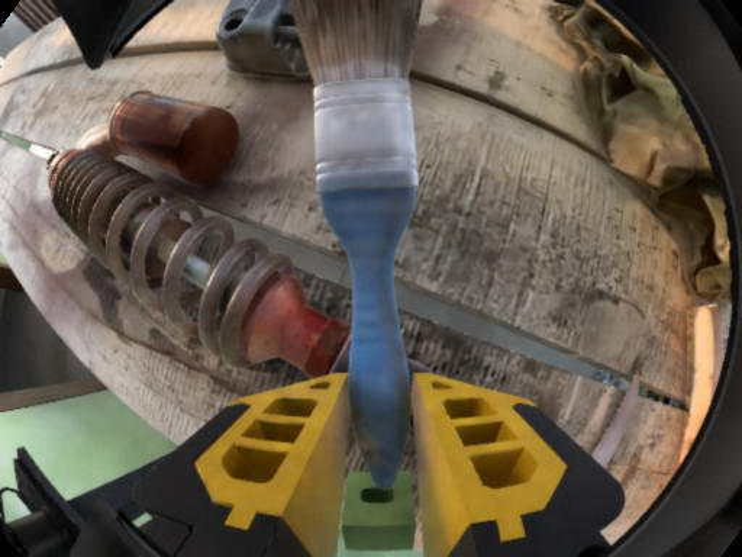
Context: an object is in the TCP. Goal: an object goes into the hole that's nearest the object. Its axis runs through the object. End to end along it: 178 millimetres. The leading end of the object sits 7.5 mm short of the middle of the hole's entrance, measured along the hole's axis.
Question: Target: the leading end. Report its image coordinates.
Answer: (384,488)
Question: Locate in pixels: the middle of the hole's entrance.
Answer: (377,495)
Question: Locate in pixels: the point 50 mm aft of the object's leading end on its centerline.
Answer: (378,372)
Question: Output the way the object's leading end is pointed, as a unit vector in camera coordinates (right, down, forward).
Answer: [0.06, 0.99, 0.13]
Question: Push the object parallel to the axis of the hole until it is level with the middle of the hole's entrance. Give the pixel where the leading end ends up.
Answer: (385,499)
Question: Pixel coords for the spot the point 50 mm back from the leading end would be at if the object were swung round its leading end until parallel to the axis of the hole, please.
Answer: (381,378)
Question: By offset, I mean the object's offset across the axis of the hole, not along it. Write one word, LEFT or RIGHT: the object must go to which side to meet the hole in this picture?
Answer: LEFT
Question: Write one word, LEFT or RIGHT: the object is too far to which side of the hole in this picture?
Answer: RIGHT
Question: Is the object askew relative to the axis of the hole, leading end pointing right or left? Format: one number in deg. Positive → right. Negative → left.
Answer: 1
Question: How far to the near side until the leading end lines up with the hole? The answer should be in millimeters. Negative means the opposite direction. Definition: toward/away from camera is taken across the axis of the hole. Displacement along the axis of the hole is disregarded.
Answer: -2.5
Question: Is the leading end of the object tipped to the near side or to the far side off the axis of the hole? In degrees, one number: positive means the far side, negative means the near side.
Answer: -4
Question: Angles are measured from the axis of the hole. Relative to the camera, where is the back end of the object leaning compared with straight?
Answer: Away from the camera
